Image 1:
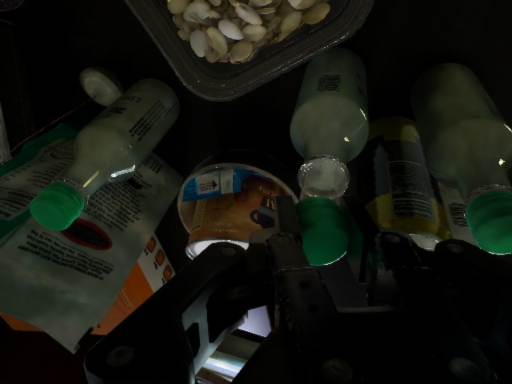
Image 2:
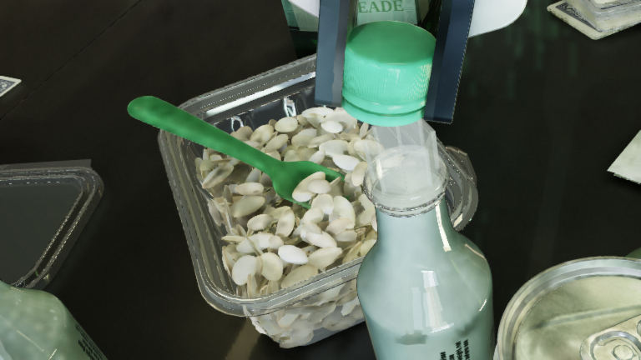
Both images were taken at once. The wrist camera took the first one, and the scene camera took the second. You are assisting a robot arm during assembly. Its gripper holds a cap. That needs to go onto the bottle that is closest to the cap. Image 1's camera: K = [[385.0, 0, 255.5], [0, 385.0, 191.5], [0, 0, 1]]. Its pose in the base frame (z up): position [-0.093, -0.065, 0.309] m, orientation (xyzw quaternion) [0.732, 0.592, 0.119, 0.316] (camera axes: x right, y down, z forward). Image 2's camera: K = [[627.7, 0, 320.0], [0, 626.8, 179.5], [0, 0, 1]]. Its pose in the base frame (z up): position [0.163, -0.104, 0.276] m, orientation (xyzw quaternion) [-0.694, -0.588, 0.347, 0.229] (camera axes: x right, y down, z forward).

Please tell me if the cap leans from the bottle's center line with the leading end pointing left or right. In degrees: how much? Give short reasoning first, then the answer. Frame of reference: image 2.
Leading end at (384,100)
10 mm back along its center line: (388,68)
If it were straight, that would be at (379,69)
The difference has a component of 8.9 px right
At about 3.81 px/mm, that's 8.9 / 3.81 = 2.3 mm
Its tail end leans asin(2.3 / 10) = 13° that way, so its leading end points left
Answer: 13° left
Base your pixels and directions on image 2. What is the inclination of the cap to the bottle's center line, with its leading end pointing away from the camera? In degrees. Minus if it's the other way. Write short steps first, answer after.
Leading end at (384,100)
10 mm back along its center line: (388,68)
If it were straight, that would be at (379,69)
The difference has a component of 0.4 px away from the camera
At about 2.05 px/mm, that's 0.4 / 2.05 = 0.2 mm
Its tail end leans asin(0.2 / 10) = 1° that way, so its leading end points towards the camera
Answer: -1
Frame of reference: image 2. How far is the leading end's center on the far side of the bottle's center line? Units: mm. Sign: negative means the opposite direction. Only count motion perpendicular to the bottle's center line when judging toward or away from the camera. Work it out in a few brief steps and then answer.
Image 2: leading end at (384,100), bottle at (398,137)
Image 1: leading end at (314,218), bottle at (321,198)
Let g be the gap along the axis, d the offset away from image 2's camera, and s the offset to the right in image 2
s ≈ -2.1 mm
In image 2 it looks 10.7 mm out along the axis: 0.78 g + 0.62 d = 10.7
In image 1 it looks 9.5 mm out along the axis: 0.62 g - 0.77 d - 0.17 s = 9.5
Solving: g = 14.1 mm, d = -0.5 mm
Answer: -0.5
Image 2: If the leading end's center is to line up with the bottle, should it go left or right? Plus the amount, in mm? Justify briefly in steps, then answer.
Leading end at (384,100), bottle at (398,137)
Gap along the axis ≈ 14.1 mm
Pushed straight on, it lands at (391,139)
Its miss has a component of 7.4 px left
Scale that way ≈ 3.48 px/mm
Offset = 7.4 / 3.48 = 2.1 mm
Answer: 2.1 mm right
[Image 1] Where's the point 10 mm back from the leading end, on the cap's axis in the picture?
(317,232)
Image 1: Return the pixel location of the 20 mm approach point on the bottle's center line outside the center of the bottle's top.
(317,226)
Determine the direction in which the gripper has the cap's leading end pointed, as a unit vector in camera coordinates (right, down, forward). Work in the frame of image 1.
[-0.03, -0.56, 0.83]
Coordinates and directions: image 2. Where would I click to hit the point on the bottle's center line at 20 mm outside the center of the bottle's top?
(389,80)
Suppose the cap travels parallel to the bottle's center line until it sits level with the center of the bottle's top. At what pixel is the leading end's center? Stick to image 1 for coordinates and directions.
(316,199)
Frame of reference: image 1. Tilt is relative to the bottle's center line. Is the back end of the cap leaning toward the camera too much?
Yes
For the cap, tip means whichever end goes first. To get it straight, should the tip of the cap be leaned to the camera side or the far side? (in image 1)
Lean it 4° to the camera side.
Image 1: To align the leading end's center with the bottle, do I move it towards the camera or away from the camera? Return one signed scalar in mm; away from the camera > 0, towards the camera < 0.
-0.9
